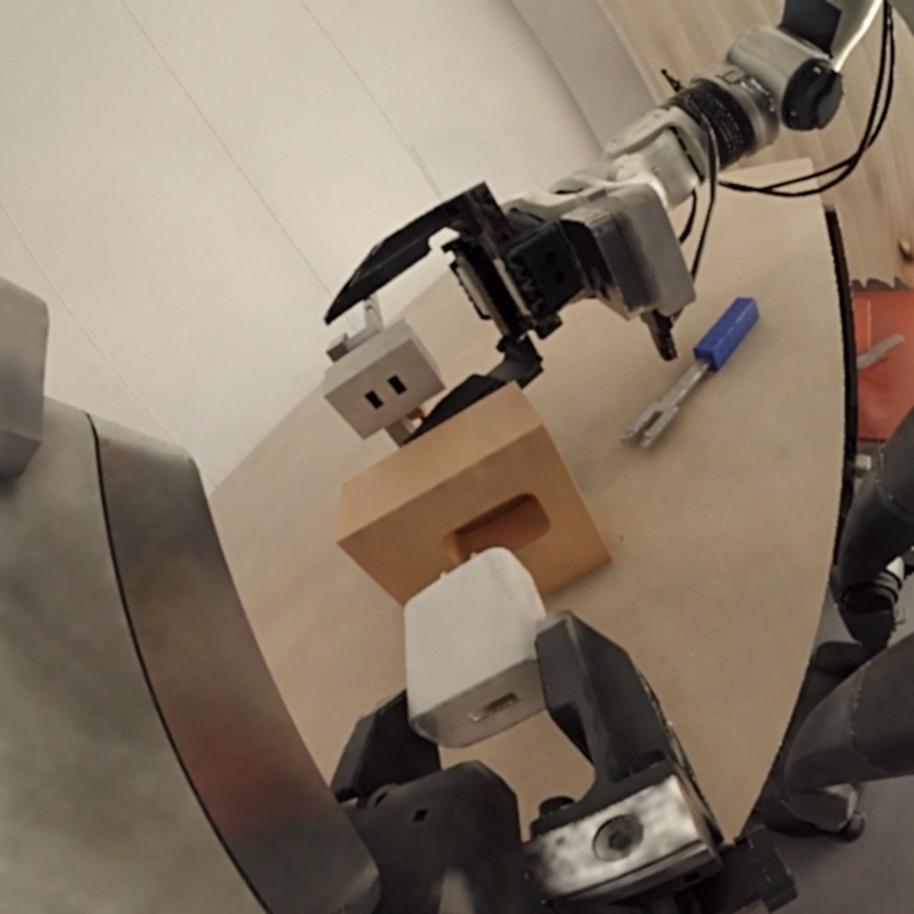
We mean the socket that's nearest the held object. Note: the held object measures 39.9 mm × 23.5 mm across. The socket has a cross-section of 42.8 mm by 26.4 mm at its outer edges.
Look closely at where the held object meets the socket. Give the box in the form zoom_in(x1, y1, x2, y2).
zoom_in(240, 370, 630, 760)
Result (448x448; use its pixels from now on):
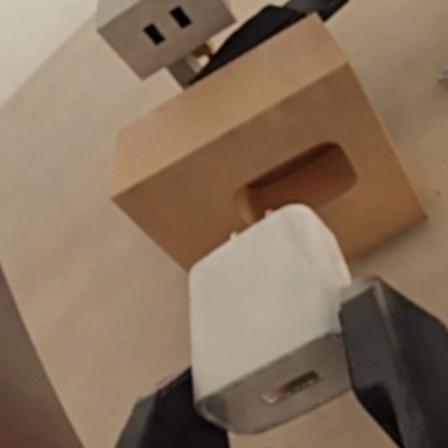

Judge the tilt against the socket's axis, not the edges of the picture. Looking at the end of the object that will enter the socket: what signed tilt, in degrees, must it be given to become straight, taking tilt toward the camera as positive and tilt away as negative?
6.7°

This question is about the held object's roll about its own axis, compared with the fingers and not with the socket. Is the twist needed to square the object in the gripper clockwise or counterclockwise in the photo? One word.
clockwise

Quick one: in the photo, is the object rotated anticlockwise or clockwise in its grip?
It's rotated anticlockwise in its grip.

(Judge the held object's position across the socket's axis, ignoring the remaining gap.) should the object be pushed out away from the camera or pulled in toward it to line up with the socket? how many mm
pushed out away from the camera, 10.4 mm

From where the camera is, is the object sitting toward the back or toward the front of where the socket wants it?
front

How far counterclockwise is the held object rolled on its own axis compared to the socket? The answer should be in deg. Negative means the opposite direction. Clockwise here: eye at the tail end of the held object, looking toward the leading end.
5.5

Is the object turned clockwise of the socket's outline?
No.

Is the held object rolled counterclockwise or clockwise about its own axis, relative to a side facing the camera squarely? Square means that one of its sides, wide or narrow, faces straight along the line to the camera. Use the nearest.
counterclockwise

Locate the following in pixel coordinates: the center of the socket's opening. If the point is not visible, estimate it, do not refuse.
(295, 189)

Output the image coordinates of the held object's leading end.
(255, 226)

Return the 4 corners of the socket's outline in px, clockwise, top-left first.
(223, 194), (333, 133), (363, 183), (261, 238)

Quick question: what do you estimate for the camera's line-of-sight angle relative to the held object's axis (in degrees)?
37.5

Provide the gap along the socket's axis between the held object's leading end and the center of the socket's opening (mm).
23.0

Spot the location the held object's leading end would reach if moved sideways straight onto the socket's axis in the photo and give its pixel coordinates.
(310, 235)

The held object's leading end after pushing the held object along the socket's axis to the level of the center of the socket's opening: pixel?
(245, 179)

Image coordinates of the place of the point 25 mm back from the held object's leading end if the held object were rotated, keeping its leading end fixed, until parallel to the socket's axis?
(269, 288)
